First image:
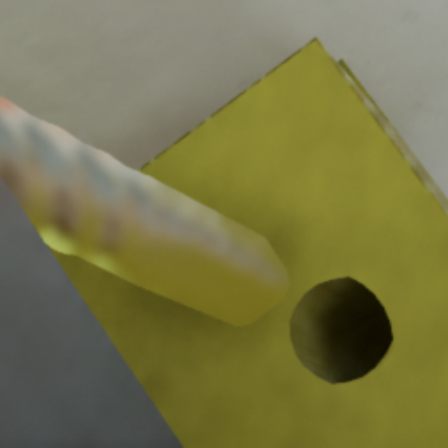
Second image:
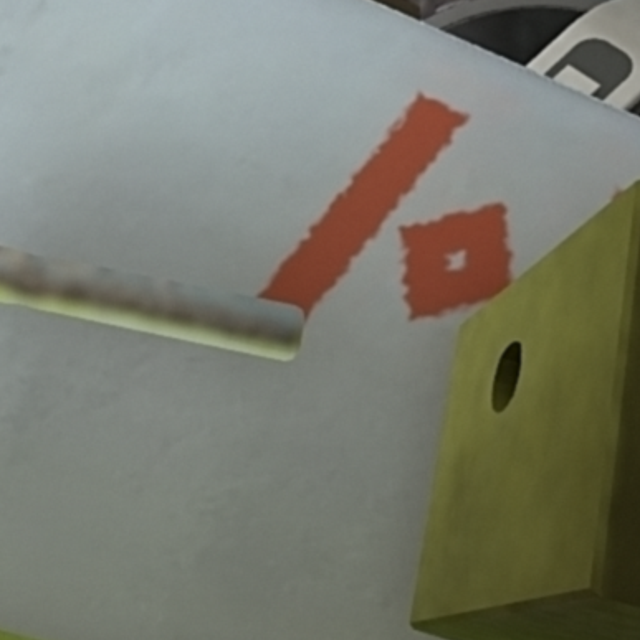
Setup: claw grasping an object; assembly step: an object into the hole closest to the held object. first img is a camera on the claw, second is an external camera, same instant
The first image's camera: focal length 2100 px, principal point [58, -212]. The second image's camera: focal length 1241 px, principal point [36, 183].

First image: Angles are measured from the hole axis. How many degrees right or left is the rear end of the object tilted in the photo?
5° left.
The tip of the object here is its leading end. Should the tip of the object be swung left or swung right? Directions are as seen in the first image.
It should be swung left.
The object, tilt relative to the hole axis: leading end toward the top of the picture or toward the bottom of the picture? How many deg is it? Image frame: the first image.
1 deg down
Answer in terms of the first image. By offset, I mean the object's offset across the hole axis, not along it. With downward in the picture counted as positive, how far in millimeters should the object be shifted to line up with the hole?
+1.0 mm
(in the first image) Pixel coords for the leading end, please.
[249, 280]
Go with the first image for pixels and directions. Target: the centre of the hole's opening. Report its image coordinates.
[340, 329]
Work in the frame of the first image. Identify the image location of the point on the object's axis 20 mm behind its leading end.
[140, 228]
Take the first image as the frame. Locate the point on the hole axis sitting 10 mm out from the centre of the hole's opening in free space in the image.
[313, 313]
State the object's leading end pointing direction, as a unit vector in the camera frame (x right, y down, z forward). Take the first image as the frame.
[0.39, 0.35, 0.85]
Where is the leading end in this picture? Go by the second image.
[300, 335]
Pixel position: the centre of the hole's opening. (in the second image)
[506, 376]
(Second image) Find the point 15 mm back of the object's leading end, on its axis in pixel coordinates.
[155, 305]
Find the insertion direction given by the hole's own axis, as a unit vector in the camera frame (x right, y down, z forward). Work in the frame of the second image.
[0.96, 0.27, -0.09]
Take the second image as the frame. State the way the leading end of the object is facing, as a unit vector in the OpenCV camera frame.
[0.97, 0.19, -0.12]
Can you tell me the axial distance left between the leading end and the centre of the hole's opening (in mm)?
20.3
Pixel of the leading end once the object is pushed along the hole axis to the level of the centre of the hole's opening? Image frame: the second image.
[497, 392]
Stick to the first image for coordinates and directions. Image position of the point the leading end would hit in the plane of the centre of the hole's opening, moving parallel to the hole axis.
[312, 317]
